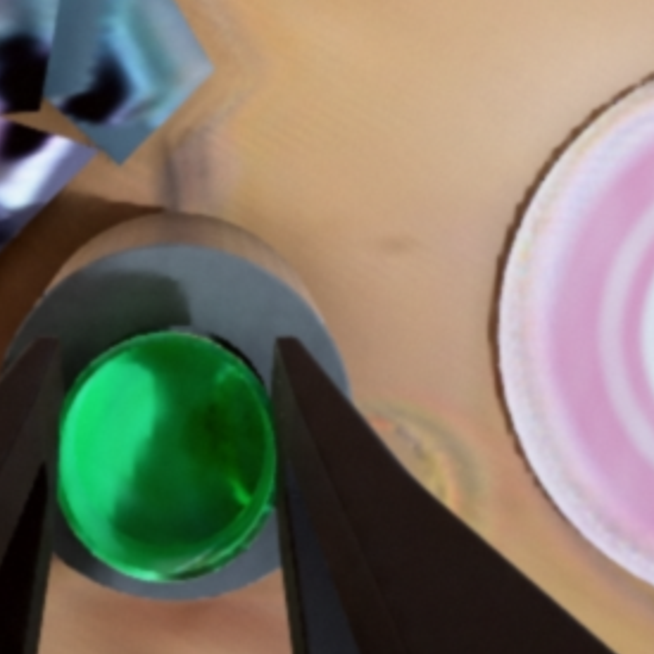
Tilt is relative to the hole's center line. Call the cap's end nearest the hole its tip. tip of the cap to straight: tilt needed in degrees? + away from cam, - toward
-15°

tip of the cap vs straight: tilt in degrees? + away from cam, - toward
+15°

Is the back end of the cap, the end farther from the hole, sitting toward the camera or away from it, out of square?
Toward the camera

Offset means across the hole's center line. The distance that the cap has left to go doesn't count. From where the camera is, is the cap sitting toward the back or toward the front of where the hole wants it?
front
